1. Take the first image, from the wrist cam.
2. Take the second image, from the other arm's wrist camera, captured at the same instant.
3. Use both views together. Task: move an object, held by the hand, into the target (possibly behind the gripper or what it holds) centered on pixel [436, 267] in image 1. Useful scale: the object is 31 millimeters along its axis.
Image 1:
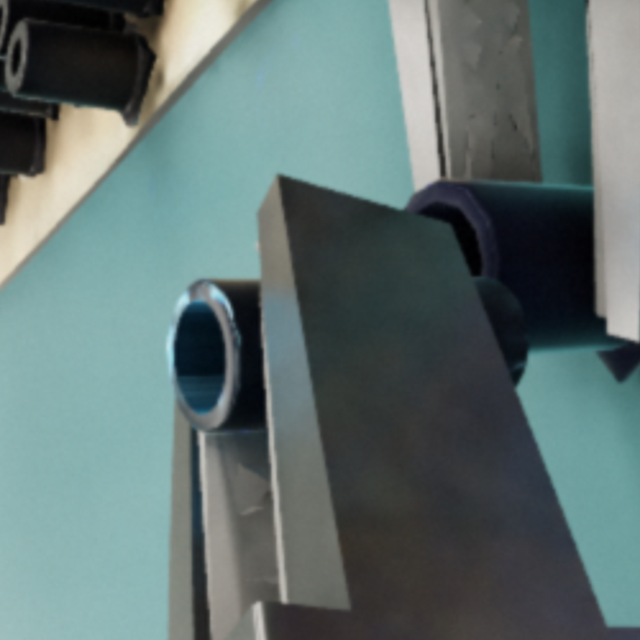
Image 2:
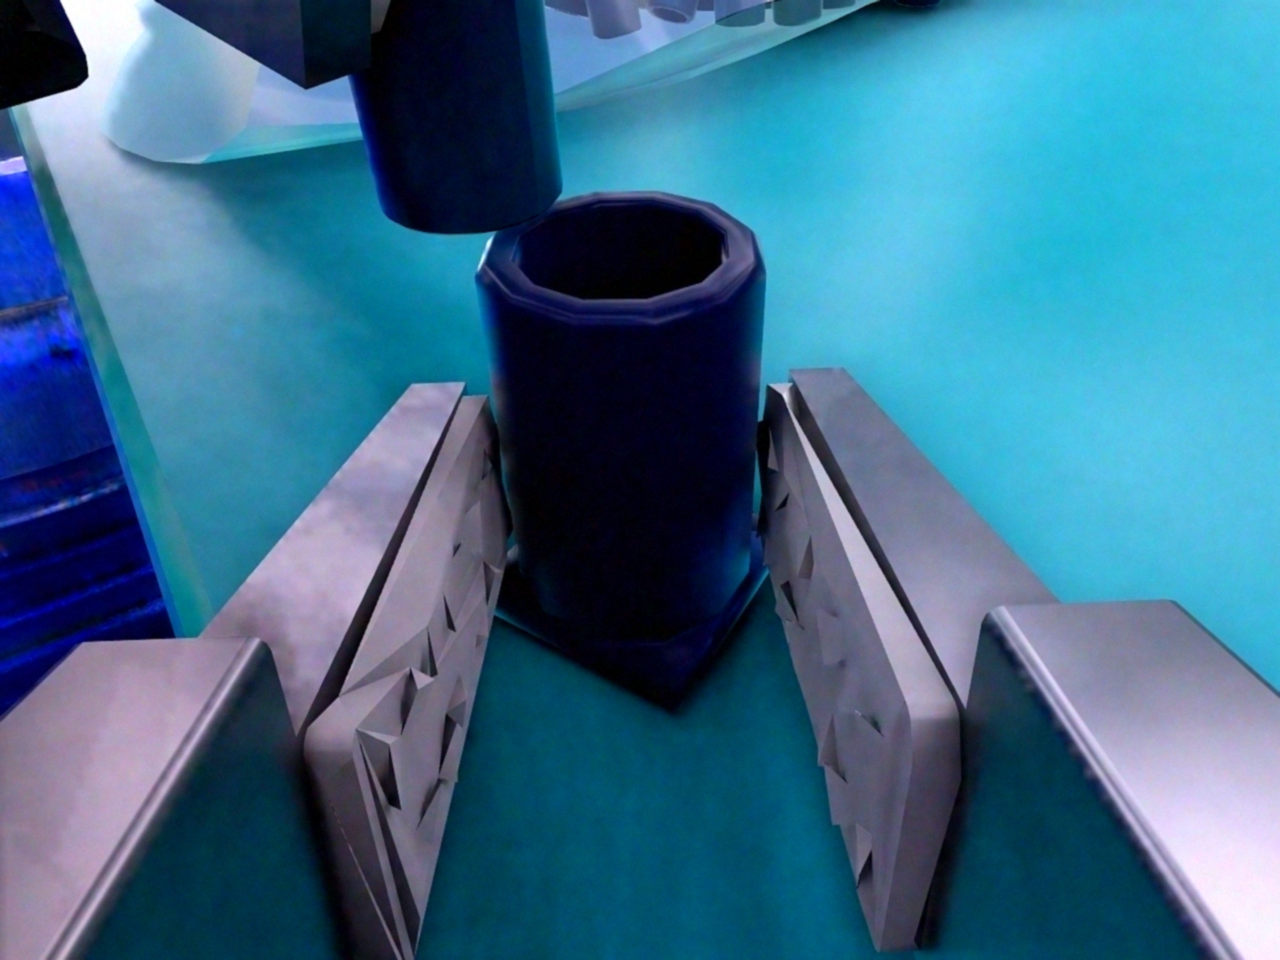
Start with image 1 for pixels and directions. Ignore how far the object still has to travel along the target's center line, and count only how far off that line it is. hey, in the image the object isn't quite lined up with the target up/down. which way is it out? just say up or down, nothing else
down

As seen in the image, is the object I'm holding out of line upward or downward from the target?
downward

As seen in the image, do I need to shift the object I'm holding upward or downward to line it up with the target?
upward

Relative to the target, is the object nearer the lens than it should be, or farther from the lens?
Nearer

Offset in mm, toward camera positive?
8.8 mm
